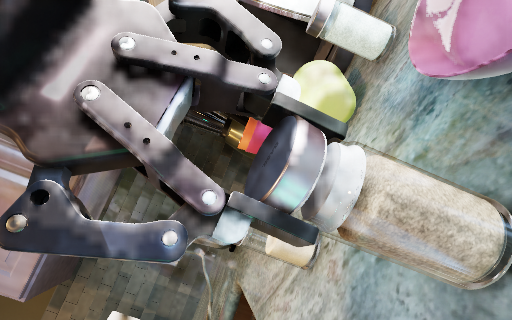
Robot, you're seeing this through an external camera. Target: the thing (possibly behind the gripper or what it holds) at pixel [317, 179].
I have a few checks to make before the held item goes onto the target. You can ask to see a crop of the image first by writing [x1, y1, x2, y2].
[210, 80, 390, 260]
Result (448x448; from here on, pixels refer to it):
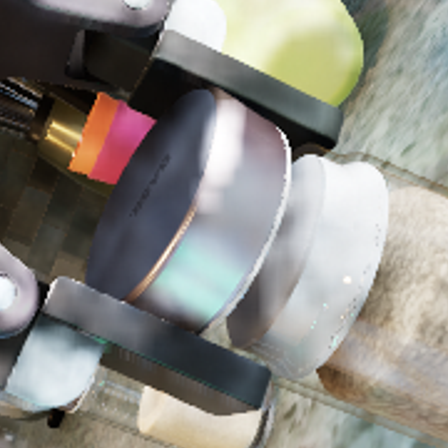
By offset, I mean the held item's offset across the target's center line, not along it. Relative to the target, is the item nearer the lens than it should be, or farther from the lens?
Farther
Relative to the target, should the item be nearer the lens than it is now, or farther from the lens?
Nearer
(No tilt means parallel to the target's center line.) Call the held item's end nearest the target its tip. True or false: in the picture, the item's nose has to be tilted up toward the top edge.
True
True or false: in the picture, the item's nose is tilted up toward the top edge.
False
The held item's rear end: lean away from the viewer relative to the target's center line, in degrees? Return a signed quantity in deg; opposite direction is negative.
-11
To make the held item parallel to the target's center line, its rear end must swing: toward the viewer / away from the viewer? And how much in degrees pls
11 degrees away
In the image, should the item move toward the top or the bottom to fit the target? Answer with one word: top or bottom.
top
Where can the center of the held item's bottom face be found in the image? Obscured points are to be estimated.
[212, 235]
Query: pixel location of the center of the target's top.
[266, 247]
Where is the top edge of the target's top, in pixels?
[309, 141]
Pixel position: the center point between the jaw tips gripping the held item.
[295, 272]
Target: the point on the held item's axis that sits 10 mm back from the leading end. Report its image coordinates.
[165, 211]
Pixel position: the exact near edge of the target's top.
[304, 262]
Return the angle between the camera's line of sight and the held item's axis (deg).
66
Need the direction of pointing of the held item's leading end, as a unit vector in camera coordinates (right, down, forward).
[0.85, 0.44, 0.28]
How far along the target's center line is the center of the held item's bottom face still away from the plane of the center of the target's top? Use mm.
9.3 mm
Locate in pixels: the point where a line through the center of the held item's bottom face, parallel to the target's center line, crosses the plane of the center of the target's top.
[258, 254]
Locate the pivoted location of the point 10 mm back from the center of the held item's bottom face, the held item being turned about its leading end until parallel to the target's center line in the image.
[161, 214]
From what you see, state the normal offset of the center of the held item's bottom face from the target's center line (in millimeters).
3.1
